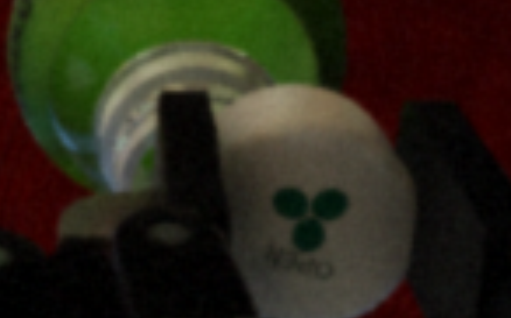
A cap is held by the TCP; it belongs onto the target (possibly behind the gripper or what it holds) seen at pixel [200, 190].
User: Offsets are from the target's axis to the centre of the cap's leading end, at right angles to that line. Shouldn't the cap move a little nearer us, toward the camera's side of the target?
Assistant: No

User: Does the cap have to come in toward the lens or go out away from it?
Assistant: out

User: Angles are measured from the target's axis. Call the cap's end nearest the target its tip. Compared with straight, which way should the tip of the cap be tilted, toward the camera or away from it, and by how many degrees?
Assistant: Toward the camera, 6°

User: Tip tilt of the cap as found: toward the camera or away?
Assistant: As found, the tip is tilted 6° away from the camera.

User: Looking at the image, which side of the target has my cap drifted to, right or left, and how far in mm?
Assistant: Right, 13.0 mm

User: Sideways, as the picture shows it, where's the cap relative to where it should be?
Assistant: Too far right

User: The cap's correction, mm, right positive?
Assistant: -13.0 mm
